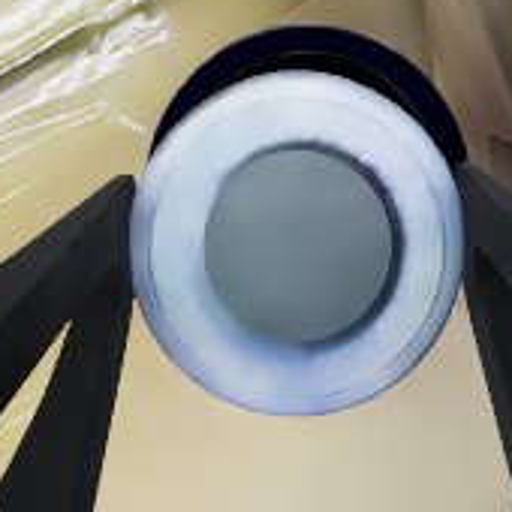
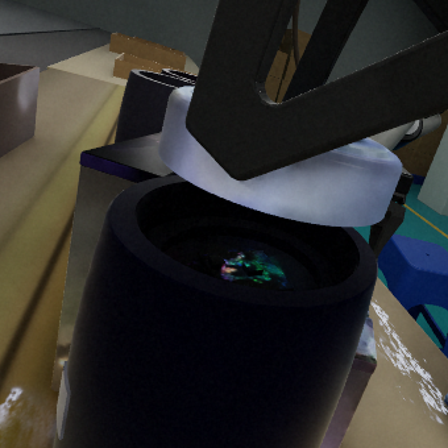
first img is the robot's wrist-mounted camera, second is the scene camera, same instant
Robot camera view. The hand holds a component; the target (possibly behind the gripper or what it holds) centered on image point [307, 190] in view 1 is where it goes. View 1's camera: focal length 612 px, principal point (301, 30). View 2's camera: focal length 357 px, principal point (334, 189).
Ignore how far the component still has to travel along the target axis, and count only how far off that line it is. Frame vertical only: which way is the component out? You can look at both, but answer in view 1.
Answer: Toward the bottom

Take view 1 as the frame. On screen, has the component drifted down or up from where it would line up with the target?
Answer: Down

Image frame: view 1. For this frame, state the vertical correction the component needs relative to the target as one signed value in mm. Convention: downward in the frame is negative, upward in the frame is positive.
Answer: +3 mm

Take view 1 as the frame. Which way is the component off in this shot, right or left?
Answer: It's off to the left.

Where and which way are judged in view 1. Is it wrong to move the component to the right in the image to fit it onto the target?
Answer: No

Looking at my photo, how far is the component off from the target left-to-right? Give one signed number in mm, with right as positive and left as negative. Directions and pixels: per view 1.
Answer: -2 mm
